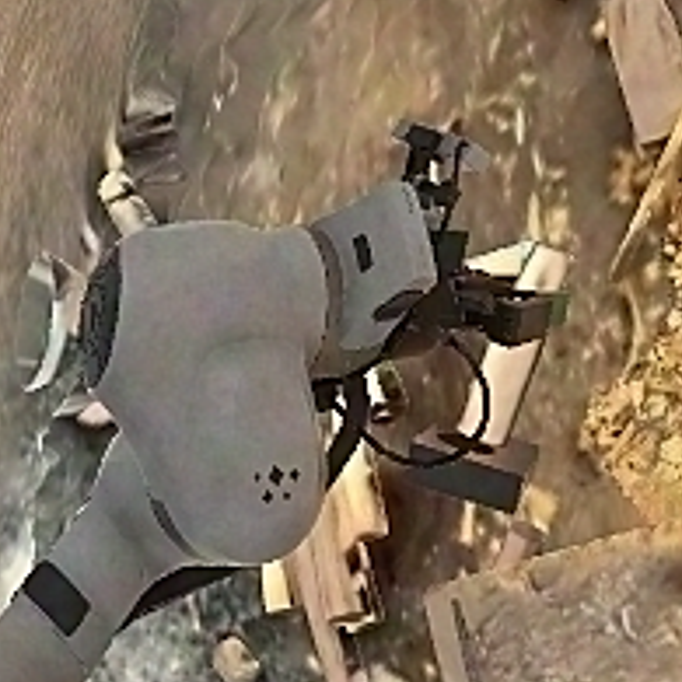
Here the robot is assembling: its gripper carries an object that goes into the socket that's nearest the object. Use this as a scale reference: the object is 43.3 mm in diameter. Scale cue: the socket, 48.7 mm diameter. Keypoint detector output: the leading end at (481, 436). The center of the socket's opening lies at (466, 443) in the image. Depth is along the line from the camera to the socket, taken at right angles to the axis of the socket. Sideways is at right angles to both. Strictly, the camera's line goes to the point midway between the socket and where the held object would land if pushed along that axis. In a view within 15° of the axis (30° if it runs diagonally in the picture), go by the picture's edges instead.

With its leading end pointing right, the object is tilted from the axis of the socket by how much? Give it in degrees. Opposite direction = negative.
-4.7
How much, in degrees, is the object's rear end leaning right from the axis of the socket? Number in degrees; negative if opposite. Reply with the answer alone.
4.7
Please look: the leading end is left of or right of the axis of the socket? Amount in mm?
Hard to tell from this view: probably between 1 mm right and 13 mm right. A closer look or another angle would help.
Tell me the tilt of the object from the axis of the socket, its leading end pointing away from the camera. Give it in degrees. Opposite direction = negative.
-3.1
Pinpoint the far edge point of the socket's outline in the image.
(468, 436)
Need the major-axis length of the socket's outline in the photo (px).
61 px
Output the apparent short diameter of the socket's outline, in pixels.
14 px
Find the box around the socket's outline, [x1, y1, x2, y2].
[436, 432, 495, 454]
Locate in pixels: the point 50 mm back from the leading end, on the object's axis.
(504, 374)
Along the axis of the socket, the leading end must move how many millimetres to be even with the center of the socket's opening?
Unclear at this size: about 0 to 49 mm. A closer look would settle it.
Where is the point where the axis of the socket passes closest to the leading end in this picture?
(469, 430)
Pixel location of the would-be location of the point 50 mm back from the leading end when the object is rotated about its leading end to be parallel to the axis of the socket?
(498, 373)
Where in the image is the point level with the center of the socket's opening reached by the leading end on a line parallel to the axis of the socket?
(477, 449)
